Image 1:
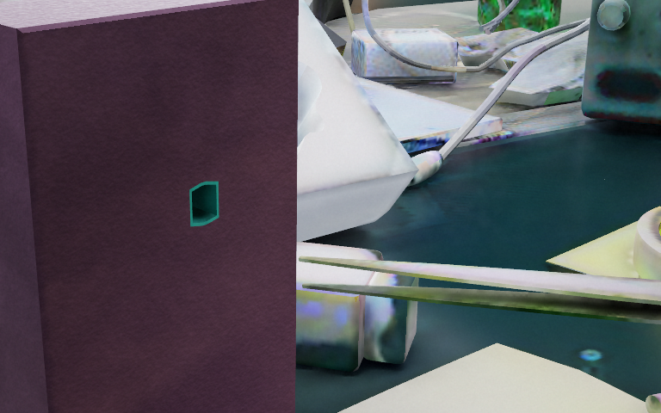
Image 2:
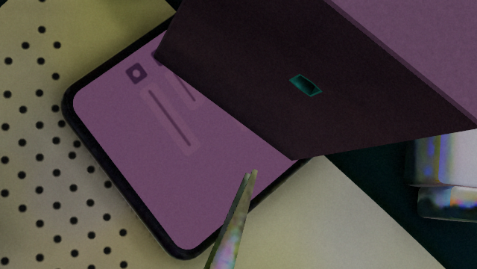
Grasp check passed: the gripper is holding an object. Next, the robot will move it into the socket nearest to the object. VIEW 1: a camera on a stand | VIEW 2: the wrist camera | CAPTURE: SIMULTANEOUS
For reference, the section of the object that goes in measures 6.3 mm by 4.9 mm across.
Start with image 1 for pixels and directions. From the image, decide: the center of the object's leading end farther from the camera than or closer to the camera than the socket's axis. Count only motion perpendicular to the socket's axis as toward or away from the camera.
farther
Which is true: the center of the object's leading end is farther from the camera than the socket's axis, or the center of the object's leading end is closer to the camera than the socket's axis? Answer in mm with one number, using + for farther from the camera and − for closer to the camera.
6.1
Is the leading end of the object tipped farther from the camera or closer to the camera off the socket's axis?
closer
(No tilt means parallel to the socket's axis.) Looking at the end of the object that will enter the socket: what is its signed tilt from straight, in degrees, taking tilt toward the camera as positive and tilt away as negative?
6°
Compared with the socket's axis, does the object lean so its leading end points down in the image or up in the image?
down
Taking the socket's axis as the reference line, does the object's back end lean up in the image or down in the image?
up
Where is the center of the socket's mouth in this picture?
(204, 203)
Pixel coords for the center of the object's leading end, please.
(301, 272)
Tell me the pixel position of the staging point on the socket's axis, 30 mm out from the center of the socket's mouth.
(310, 242)
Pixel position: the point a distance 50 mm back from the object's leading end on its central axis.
(552, 292)
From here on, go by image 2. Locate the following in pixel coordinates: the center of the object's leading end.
(251, 171)
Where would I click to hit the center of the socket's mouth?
(305, 85)
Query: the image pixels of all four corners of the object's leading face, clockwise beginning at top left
(245, 172), (253, 168), (258, 170), (249, 174)
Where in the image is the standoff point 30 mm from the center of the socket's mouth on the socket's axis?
(243, 179)
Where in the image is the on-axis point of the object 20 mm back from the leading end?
(227, 242)
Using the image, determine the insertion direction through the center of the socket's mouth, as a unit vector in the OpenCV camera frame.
[0.54, -0.80, 0.24]
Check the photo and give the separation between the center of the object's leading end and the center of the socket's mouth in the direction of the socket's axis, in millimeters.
25.3 mm
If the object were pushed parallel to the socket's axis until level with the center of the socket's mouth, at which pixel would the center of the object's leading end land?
(300, 96)
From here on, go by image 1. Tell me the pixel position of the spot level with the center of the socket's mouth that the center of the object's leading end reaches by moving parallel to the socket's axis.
(214, 237)
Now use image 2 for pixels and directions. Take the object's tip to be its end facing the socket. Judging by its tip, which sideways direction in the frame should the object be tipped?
Right
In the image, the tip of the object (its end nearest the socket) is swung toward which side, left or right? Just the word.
left
